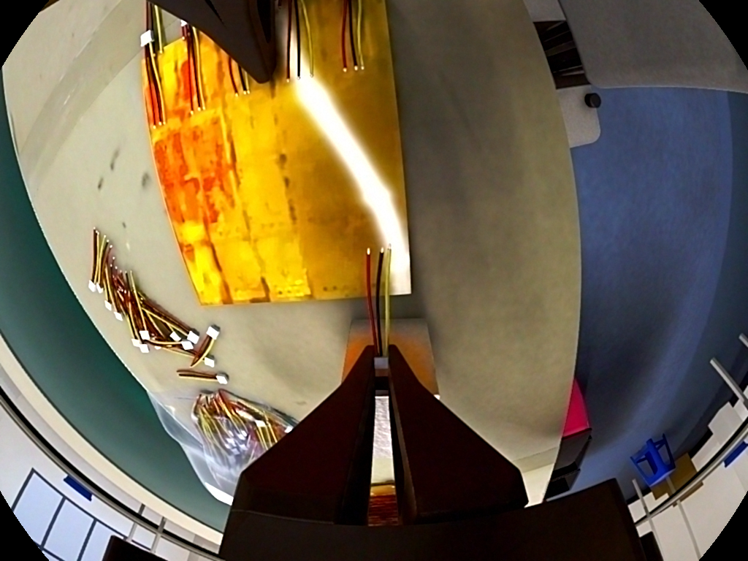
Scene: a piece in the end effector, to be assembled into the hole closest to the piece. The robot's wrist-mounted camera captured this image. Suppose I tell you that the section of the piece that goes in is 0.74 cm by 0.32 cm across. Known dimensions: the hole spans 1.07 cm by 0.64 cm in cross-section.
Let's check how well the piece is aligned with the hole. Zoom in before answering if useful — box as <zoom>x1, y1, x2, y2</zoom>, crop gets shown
<zoom>300, 300, 420, 420</zoom>
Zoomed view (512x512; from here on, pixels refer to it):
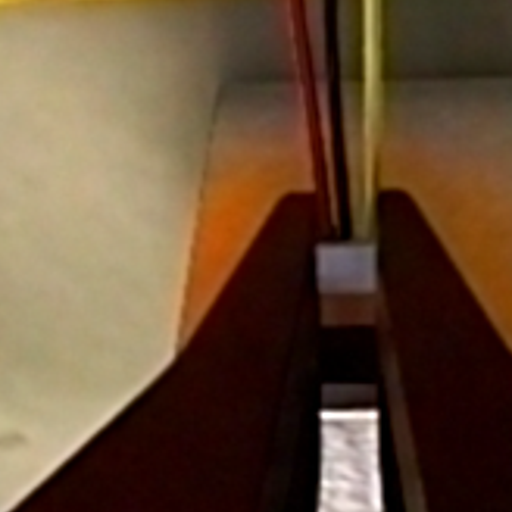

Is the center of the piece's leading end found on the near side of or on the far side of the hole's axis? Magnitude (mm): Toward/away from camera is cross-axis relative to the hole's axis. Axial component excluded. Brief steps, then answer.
Leading end at [347, 283], hole at [355, 353]
Gap along the axis ≈ 5.4 mm
Pushed straight in, it lands at [349, 322]
Its miss has a component of 31.0 px to the far side
Scale that way ≈ 7.66 px/mm
Offset = 31.0 / 7.66 = 4.0 mm
So: Far side, 4.0 mm

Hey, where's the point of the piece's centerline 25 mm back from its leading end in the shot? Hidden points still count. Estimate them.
[341, 69]

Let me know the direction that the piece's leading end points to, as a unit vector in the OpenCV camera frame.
[0.04, 0.87, 0.49]

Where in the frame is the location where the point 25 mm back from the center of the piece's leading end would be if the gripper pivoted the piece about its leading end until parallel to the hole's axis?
[339, 66]
